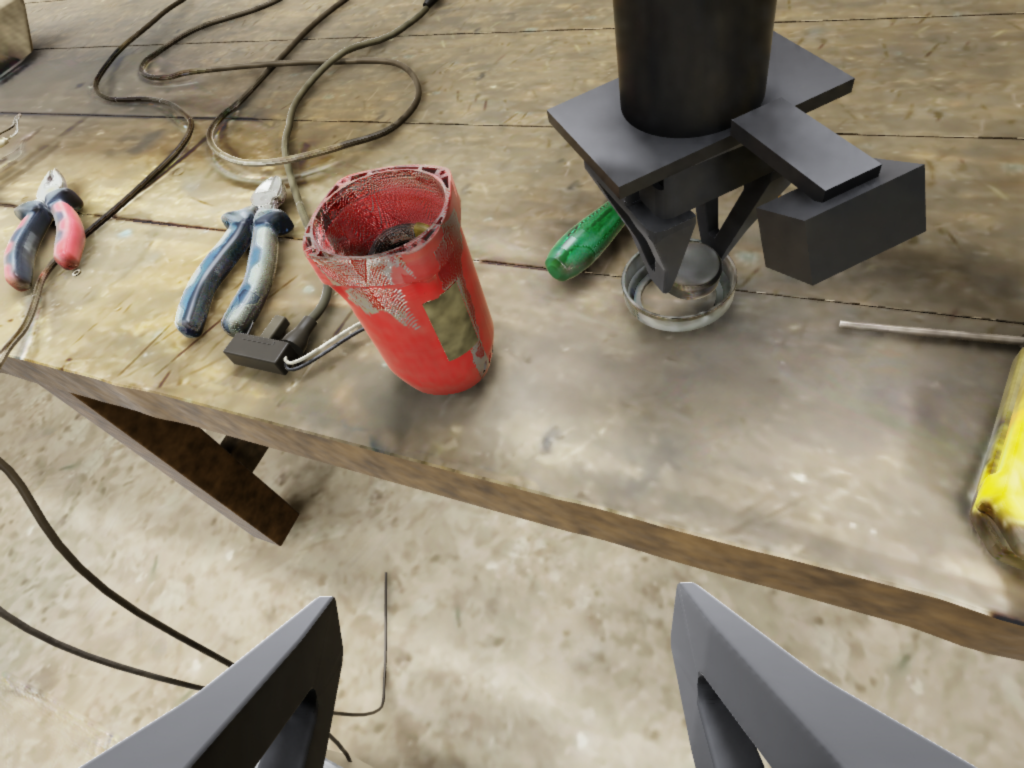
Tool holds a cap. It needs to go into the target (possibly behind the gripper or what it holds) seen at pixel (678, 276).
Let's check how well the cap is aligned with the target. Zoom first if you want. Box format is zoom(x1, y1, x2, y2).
zoom(590, 200, 800, 410)
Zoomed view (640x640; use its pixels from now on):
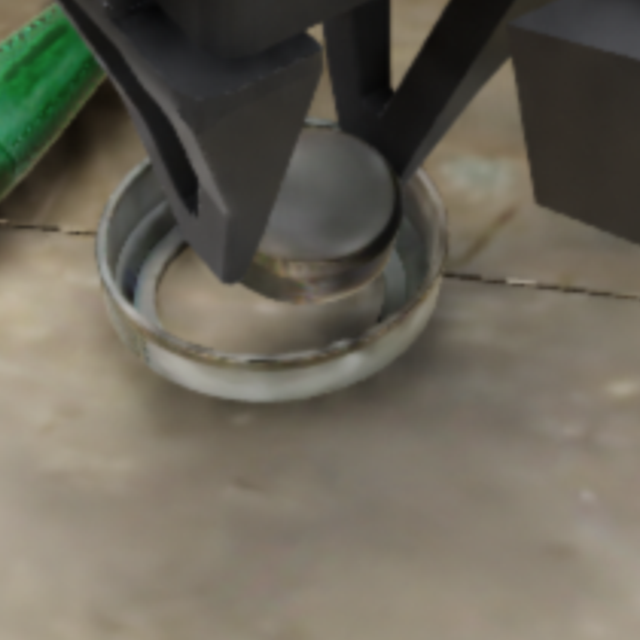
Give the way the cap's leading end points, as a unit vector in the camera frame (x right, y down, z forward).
[0.14, 0.44, 0.89]
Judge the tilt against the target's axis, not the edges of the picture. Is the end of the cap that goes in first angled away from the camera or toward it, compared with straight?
away
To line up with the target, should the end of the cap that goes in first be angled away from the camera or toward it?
toward
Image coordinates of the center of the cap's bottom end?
(302, 231)
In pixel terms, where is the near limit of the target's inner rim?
(265, 353)
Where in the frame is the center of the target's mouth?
(268, 231)
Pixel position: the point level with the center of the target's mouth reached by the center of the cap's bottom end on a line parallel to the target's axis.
(301, 259)
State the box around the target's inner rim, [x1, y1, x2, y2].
[106, 121, 438, 353]
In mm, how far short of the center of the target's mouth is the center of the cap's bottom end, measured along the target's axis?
7.1 mm
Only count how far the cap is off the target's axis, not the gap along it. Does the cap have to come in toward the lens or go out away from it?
out
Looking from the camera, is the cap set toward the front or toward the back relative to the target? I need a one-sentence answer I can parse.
It is set toward the front.
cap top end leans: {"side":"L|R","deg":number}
{"side":"R","deg":5.1}
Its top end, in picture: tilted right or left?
right
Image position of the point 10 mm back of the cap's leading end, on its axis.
(308, 196)
